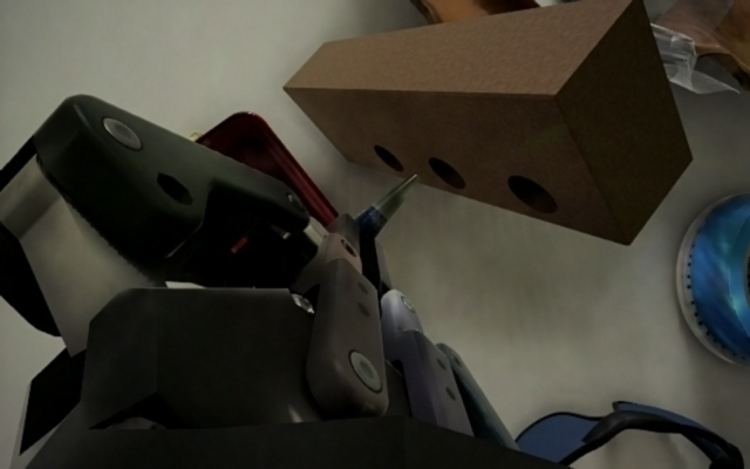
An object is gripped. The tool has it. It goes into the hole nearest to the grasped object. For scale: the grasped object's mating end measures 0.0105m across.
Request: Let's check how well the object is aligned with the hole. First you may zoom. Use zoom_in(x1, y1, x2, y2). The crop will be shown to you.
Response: zoom_in(360, 90, 510, 240)
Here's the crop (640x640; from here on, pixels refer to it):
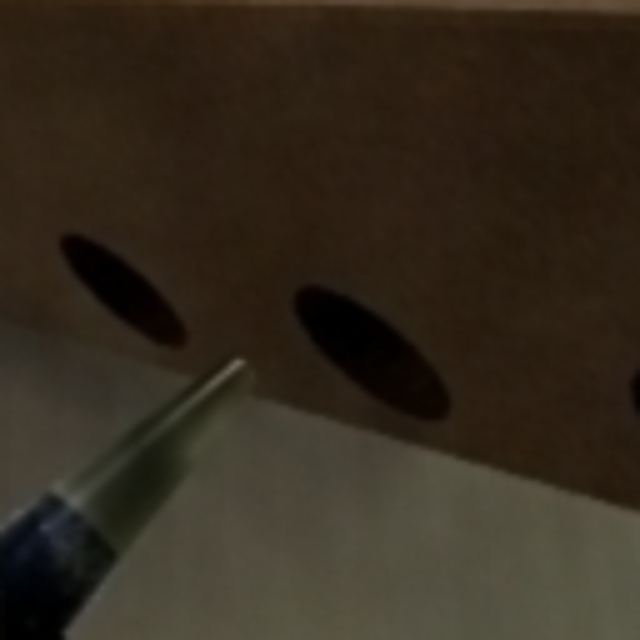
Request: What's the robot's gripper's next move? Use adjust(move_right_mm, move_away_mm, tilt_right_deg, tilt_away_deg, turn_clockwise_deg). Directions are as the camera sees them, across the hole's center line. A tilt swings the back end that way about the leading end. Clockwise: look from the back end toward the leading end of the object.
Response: adjust(7.3, -2.4, 5, -3, 0)
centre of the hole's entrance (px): (370, 354)
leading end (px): (245, 366)
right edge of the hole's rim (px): (446, 417)
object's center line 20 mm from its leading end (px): (75, 536)
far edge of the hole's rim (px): (348, 377)
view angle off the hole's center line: 70°
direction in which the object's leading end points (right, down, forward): [0.70, -0.70, 0.09]
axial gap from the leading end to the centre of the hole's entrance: 7 mm
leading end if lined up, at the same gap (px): (319, 416)
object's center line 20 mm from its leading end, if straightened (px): (91, 548)
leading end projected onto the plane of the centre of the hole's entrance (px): (296, 305)
